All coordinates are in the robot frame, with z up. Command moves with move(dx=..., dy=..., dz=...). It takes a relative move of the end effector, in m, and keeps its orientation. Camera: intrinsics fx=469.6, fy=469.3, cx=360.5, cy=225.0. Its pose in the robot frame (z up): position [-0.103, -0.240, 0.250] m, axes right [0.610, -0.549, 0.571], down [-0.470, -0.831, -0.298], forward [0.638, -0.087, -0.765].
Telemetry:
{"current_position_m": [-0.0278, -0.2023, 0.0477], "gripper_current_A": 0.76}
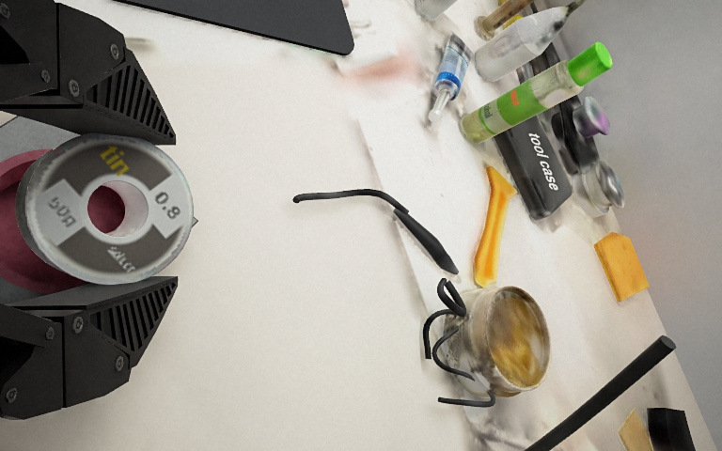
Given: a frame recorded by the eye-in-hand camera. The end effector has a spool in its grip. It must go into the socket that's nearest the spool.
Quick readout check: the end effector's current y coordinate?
-0.2023 m

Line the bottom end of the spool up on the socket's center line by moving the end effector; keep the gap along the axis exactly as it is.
move(dx=-0.0085, dy=0.0058, dz=0.0000)

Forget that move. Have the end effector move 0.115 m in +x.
move(dx=0.1150, dy=0.0000, dz=0.0000)

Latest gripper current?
0.76 A
